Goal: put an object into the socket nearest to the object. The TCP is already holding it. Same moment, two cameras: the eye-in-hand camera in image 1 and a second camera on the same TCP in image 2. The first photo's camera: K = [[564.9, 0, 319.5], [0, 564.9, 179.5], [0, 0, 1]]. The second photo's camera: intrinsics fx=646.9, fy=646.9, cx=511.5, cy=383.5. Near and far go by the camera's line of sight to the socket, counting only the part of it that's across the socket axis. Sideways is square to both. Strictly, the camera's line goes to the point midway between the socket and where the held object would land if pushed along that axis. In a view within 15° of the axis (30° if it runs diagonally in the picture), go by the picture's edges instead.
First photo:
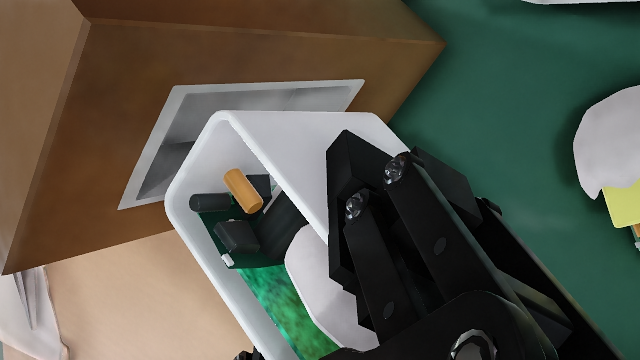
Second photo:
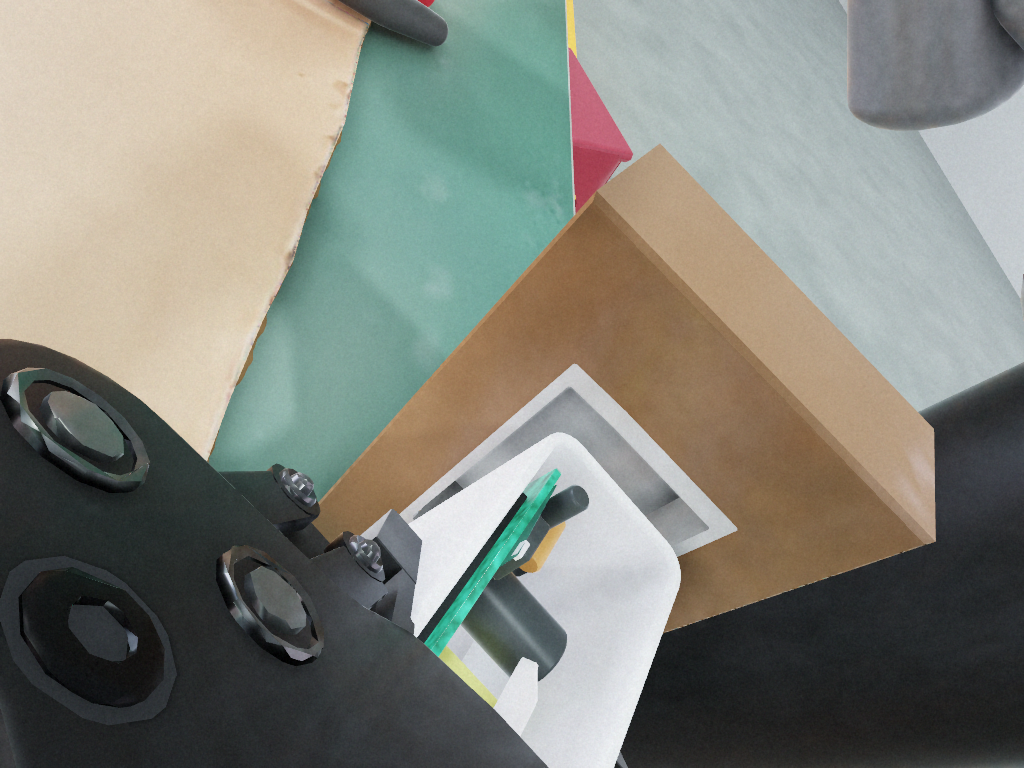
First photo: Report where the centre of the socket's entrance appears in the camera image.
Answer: (255, 137)
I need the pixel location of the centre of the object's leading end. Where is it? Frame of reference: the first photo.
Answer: (275, 149)
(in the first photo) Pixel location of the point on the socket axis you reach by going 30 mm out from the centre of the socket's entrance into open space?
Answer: (330, 228)
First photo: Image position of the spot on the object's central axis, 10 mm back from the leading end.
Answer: (299, 178)
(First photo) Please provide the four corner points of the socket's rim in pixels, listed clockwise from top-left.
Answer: (184, 93), (354, 85), (300, 165), (133, 201)
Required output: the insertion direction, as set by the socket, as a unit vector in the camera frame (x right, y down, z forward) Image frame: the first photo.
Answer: [-0.61, -0.71, 0.35]
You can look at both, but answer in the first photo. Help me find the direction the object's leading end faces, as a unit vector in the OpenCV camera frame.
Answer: [-0.60, -0.71, 0.37]
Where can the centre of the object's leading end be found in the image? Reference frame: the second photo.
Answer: (515, 545)
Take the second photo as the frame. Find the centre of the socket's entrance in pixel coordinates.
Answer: (536, 521)
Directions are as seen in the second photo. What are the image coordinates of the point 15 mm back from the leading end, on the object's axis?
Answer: (474, 607)
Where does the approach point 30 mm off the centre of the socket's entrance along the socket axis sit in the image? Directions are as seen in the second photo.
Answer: (447, 654)
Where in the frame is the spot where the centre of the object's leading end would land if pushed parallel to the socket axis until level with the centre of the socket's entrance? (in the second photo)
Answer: (527, 528)
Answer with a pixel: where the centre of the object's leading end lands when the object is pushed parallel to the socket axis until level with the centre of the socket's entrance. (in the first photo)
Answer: (264, 136)
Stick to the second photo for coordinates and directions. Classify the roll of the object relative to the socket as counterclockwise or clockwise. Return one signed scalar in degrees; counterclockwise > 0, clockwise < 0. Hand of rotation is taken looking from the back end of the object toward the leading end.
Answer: -4
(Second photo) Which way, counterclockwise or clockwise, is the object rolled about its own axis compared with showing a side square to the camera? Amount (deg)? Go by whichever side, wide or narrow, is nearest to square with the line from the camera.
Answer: Clockwise, 20°
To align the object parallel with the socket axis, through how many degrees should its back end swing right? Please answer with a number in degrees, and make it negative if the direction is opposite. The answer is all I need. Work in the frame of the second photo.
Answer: 0
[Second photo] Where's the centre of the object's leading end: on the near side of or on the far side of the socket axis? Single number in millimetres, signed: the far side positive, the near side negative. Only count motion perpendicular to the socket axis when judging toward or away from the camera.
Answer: 3.1
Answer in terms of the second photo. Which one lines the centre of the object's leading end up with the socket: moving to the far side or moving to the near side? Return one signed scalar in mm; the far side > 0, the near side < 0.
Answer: -3.1
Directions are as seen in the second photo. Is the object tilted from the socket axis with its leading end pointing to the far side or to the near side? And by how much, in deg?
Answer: Far side, 1°
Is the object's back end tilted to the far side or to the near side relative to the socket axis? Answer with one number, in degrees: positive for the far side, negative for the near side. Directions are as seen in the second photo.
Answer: -1
